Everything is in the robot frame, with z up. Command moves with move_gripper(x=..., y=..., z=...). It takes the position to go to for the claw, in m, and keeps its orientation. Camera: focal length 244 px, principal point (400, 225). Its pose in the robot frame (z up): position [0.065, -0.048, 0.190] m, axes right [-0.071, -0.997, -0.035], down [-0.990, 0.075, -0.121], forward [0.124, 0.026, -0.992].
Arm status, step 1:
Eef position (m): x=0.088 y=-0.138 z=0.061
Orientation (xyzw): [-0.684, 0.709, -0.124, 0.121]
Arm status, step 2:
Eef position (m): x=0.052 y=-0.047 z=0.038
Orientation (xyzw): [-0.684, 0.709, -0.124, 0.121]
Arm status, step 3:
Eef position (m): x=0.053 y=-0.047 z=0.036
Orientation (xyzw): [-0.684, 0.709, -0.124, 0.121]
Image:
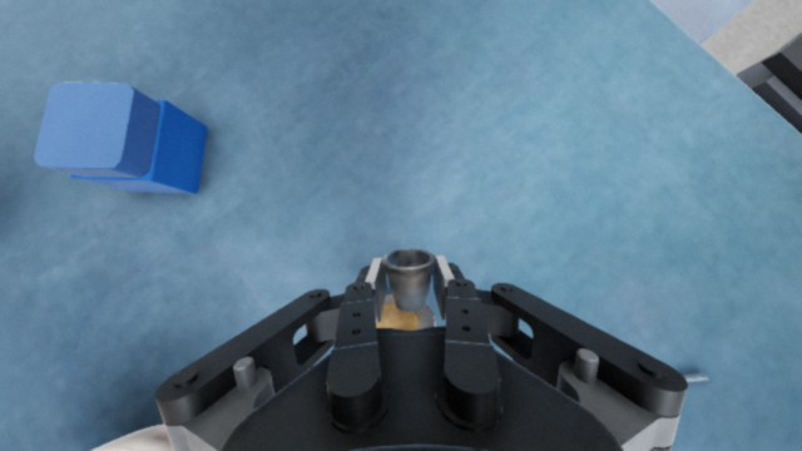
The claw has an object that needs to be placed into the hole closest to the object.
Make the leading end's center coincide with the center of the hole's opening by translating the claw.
move_gripper(x=0.046, y=-0.036, z=0.044)
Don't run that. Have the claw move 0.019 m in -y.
move_gripper(x=0.053, y=-0.066, z=0.036)
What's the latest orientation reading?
[-0.684, 0.709, -0.124, 0.121]
